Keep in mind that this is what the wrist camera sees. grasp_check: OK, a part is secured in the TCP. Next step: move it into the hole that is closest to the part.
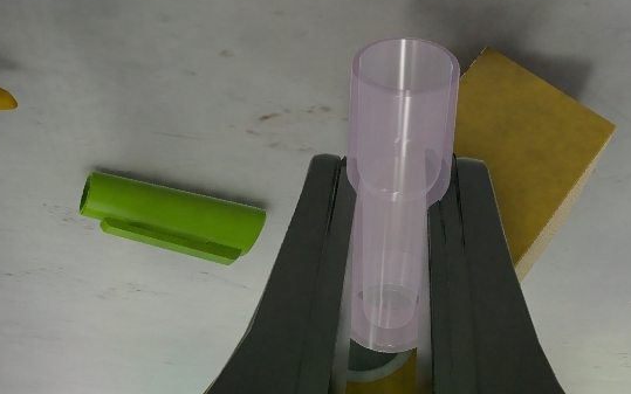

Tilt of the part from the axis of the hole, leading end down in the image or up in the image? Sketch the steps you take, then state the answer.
Leading end at (388, 315)
30 mm back along its center line: (400, 138)
If it were straight, that would be at (389, 246)
The difference has a component of 120.3 px up in the image
At about 8.54 px/mm, that's 120.3 / 8.54 = 14.1 mm
Its rear end leans asin(14.1 / 30) = 28° that way, so its leading end points down in the image
Final answer: Down
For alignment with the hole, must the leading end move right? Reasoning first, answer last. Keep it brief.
Leading end at (388, 315), hole at (360, 321)
Gap along the axis ≈ 5.5 mm
Pushed straight in, it lands at (388, 324)
Its miss has a component of 27.7 px right
Scale that way ≈ 7.11 px/mm
Offset = 27.7 / 7.11 = 3.9 mm
Final answer: No
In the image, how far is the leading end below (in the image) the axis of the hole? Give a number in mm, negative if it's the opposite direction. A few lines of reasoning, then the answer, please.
Leading end at (388, 315), hole at (360, 321)
Gap along the axis ≈ 5.5 mm
Pushed straight in, it lands at (388, 324)
Its miss has a component of 2.7 px down in the image
Scale that way ≈ 7.03 px/mm
Offset = 2.7 / 7.03 = 0.4 mm
Final answer: +0.4
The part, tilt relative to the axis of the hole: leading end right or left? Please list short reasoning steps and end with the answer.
Leading end at (388, 315)
30 mm back along its center line: (400, 138)
If it were straight, that would be at (389, 246)
The difference has a component of 13.4 px right
At about 9.19 px/mm, that's 13.4 / 9.19 = 1.5 mm
Its rear end leans asin(1.5 / 30) = 3° that way, so its leading end points left
Final answer: Left
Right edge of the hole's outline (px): (409, 321)
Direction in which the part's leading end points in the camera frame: [-0.03, 0.78, 0.62]
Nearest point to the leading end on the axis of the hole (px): (359, 312)
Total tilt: 28°
